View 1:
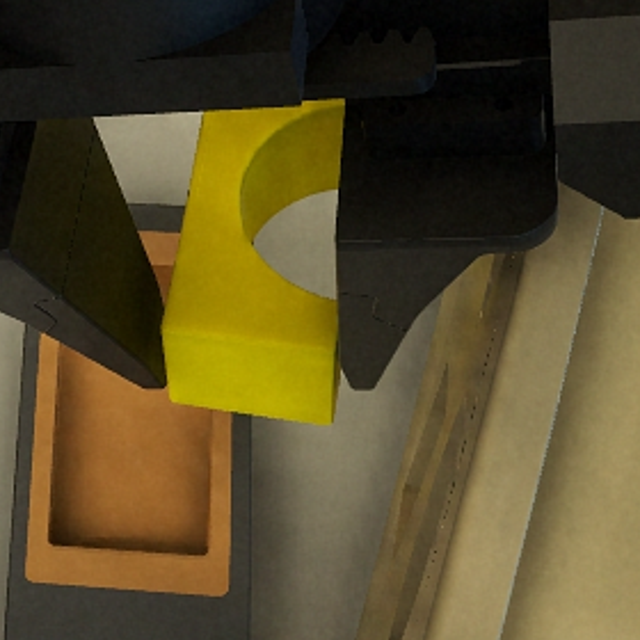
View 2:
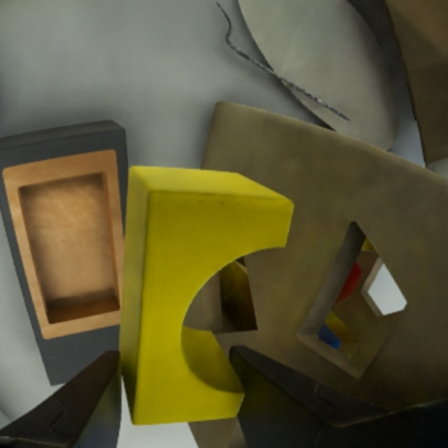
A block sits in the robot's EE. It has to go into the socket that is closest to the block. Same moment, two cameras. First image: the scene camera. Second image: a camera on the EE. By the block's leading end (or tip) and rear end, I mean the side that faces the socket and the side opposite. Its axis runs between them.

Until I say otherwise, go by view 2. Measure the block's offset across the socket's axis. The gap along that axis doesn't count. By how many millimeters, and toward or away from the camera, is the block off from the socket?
5.4 mm toward the camera.
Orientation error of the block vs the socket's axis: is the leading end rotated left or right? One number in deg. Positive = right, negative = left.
5
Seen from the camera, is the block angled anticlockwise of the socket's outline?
No
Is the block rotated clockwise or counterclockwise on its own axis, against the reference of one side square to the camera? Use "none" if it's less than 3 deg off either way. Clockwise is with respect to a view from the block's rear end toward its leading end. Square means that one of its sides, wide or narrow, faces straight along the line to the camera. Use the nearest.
Clockwise
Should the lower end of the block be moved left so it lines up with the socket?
Yes
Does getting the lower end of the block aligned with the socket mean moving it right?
No
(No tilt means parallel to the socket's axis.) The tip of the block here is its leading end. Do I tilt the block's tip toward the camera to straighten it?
Yes.
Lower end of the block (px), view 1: [274, 271]
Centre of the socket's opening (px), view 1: [133, 402]
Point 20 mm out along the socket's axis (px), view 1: [134, 370]
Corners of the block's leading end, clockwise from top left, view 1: [222, 131], [375, 146], [334, 429], [168, 403]
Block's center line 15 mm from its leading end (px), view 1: [272, 232]
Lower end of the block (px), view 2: [174, 273]
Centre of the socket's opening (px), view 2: [73, 255]
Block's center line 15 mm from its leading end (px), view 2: [187, 299]
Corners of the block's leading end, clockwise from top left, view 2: [128, 164], [239, 172], [206, 354], [117, 358]
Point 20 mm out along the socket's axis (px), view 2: [80, 281]
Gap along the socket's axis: 44.4 mm
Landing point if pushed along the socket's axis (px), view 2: [134, 214]
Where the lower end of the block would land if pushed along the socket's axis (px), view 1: [257, 352]
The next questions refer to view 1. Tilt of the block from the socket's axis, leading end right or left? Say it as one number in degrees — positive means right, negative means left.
7
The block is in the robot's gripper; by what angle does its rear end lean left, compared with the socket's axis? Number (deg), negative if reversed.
7
